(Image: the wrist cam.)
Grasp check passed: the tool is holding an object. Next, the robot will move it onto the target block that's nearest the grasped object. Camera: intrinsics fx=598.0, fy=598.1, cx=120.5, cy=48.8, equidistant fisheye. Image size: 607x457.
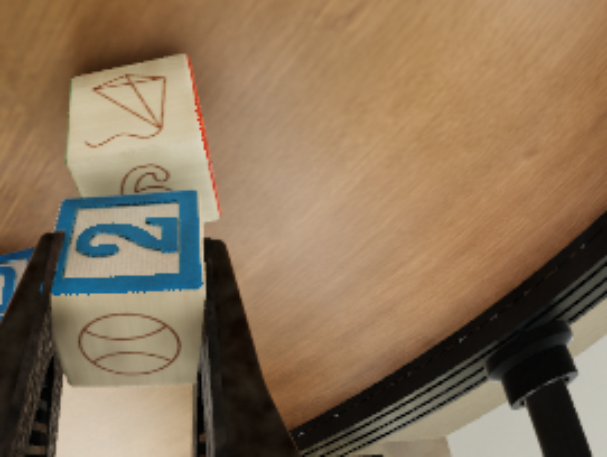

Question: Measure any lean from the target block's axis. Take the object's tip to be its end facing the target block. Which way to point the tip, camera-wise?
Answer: Toward the camera.
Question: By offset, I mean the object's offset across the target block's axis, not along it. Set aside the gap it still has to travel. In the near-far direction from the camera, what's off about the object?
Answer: It's too far from the camera.
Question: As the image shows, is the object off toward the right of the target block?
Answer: No
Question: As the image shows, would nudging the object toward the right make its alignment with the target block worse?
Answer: No
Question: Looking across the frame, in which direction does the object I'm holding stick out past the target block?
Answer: To the left.
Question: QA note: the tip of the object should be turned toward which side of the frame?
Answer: Left
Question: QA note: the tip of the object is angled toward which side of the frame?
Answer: Right
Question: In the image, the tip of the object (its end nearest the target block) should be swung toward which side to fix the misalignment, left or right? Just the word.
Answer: left
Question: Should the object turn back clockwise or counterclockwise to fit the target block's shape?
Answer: counterclockwise
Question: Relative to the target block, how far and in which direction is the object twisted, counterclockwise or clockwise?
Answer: It's twisted 6° clockwise.
